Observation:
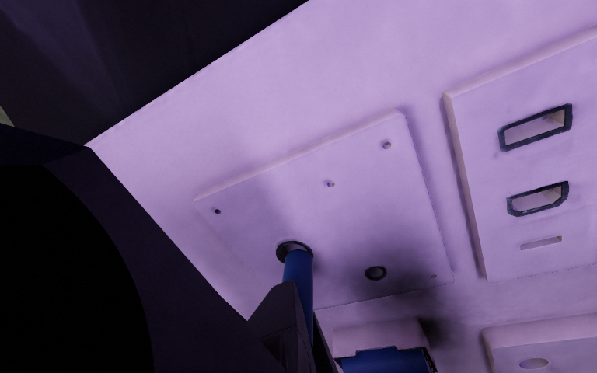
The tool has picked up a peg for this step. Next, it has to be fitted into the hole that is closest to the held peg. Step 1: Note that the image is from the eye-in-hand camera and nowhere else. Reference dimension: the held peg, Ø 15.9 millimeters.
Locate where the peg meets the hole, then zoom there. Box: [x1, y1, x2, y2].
[240, 210, 340, 310]
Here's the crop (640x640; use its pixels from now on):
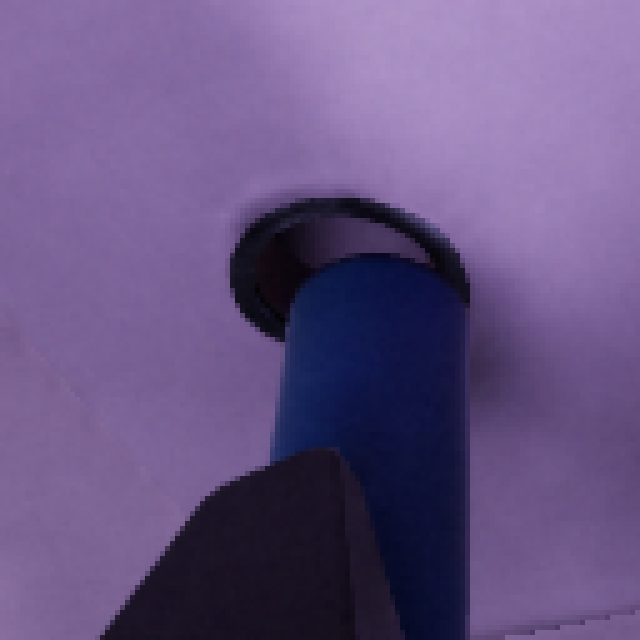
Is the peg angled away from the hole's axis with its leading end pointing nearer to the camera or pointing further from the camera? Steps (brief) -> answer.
Leading end at [379, 319]
10 mm back along its center line: [373, 403]
If it were straight, that would be at [368, 413]
The difference has a component of 9.9 px nearer to the camera
At about 7.65 px/mm, that's 9.9 / 7.65 = 1.3 mm
Its rear end leans asin(1.3 / 10) = 7° that way, so its leading end points further from the camera
So: Further
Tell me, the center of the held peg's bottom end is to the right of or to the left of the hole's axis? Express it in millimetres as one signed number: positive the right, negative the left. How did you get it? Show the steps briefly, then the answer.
Leading end at [379, 319], hole at [347, 284]
Gap along the axis ≈ 3.5 mm
Pushed straight in, it lands at [383, 288]
Its miss has a component of 36.3 px to the right
Scale that way ≈ 11.11 px/mm
Offset = 36.3 / 11.11 = 3.3 mm
So: 3.3
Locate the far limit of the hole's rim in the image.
[339, 346]
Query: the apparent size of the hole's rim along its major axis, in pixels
189 px
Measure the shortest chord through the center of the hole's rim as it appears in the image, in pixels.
128 px
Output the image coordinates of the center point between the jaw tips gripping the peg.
[319, 555]
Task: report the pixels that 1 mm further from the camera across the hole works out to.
7.5
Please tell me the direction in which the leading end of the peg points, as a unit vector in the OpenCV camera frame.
[0.05, -0.44, 0.90]
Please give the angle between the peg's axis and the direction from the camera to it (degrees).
43 deg
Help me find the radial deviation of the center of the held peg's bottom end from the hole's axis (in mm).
3.3 mm
